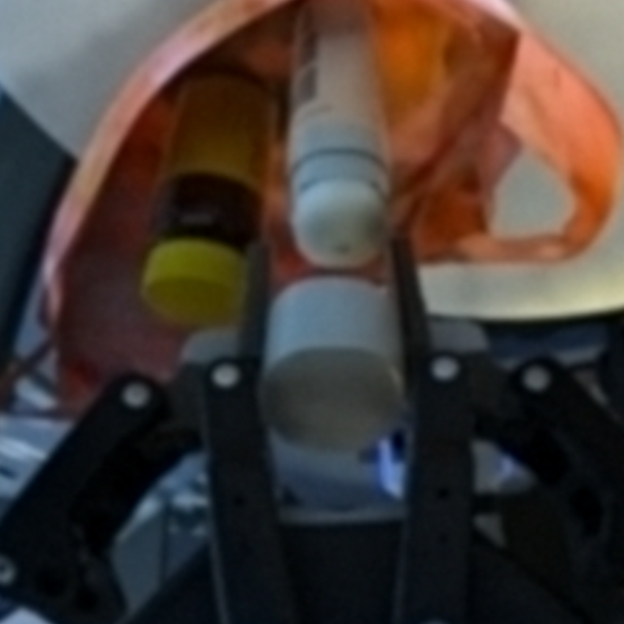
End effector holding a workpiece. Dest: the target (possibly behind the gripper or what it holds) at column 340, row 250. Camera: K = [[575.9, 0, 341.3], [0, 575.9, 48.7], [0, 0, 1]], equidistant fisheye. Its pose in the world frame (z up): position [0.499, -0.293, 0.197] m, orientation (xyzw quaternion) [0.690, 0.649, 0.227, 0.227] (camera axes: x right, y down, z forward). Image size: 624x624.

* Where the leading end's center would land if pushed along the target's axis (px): [332, 242]
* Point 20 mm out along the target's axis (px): [342, 312]
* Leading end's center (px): [333, 340]
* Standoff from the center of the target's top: 29.9 mm
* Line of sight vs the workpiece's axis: 48°
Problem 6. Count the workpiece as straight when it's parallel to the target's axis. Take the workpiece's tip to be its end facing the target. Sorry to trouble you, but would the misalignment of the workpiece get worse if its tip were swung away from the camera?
Yes
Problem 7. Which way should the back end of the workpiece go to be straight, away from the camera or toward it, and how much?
Away from the camera, 18 degrees.
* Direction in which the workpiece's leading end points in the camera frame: [-0.01, -0.33, 0.94]
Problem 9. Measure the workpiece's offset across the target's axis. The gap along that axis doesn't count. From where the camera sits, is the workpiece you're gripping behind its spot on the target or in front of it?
In front
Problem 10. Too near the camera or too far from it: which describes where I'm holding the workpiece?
Too near the camera.
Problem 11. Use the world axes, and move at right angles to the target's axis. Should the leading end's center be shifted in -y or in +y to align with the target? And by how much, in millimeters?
2.0 mm +y
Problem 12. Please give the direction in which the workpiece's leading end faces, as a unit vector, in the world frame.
[0.31, -0.01, -0.95]
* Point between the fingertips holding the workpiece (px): [330, 262]
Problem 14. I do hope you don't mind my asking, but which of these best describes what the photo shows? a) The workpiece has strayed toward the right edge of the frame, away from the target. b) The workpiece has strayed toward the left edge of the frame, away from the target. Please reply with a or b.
b
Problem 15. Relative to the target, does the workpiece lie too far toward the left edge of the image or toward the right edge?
It lies too far toward the left edge.
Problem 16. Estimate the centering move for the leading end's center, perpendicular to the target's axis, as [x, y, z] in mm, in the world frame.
[4.1, 2.0, 0.0]
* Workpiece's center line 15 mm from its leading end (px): [334, 387]
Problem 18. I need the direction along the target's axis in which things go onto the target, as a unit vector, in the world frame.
[0.00, 0.00, -1.00]
